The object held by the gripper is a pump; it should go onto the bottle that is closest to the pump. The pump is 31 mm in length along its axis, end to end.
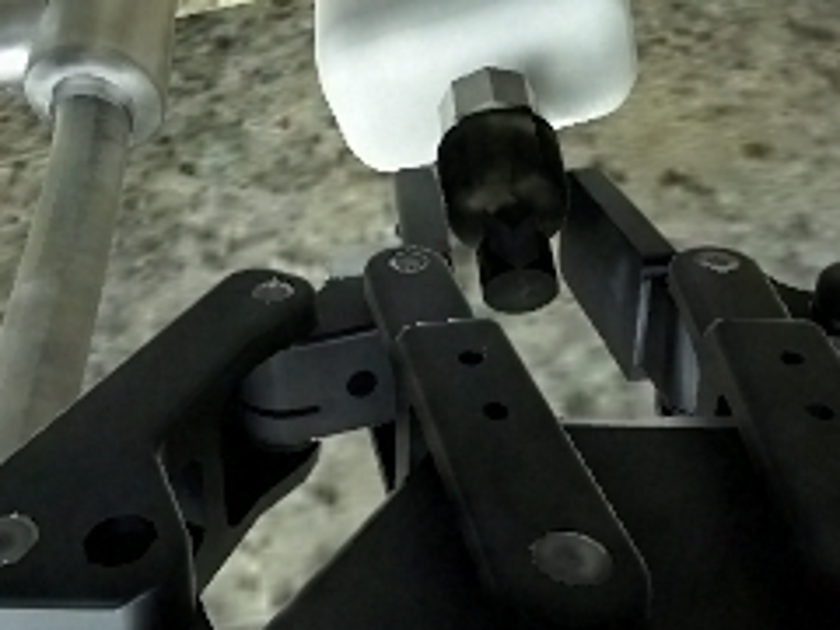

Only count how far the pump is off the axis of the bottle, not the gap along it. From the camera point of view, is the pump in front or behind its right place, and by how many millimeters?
In front, 3.0 mm

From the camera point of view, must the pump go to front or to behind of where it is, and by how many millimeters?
To behind, 3.0 mm

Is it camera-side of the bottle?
Yes.
